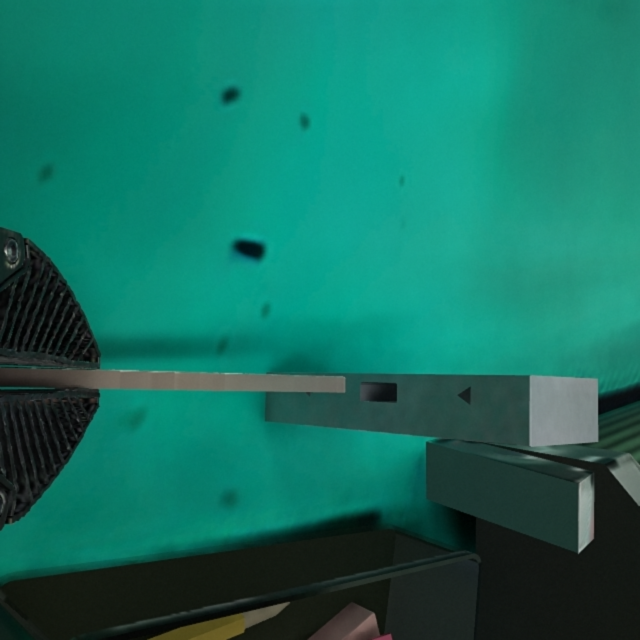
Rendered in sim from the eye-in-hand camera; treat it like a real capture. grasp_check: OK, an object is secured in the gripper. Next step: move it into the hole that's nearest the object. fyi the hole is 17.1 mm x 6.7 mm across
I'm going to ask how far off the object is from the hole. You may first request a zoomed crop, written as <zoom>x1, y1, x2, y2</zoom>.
<zoom>150, 170, 510, 530</zoom>
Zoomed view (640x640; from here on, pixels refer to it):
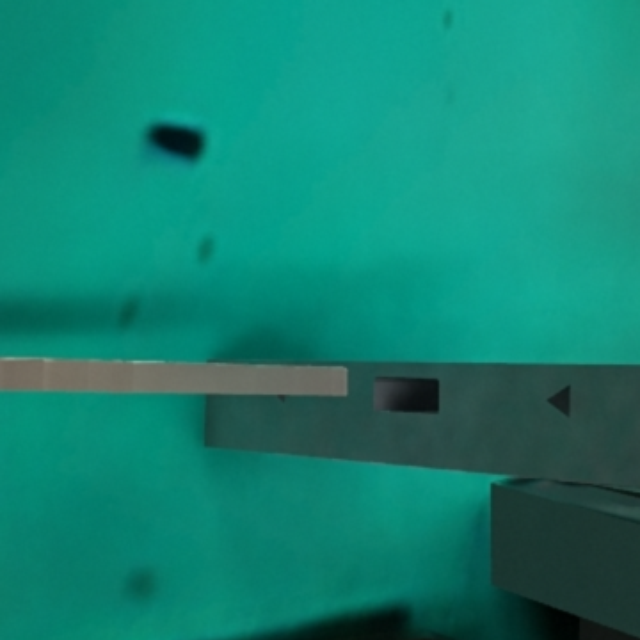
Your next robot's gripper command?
Swing the object's rear end 14 degrees towards the camera, pivoting on its leading end. Shift the object 2 mm down in the image and 3 mm away from the camera. Then guide it straight in.
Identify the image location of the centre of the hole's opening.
(405,394)
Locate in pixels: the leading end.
(329,380)
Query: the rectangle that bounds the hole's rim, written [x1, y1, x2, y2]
[373, 376, 439, 414]
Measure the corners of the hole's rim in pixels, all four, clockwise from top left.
(374,376), (439,378), (438,414), (373,410)
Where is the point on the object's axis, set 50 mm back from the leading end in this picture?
(59,374)
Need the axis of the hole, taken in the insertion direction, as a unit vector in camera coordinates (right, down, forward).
[0.73, 0.08, 0.67]
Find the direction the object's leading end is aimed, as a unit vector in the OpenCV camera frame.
[0.88, 0.06, 0.47]
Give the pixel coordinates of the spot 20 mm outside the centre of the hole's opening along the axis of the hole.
(331,393)
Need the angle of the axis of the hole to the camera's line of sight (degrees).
43 degrees
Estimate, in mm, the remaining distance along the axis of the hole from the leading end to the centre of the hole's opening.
23 mm
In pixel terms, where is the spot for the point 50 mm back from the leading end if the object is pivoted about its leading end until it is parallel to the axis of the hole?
(94,374)
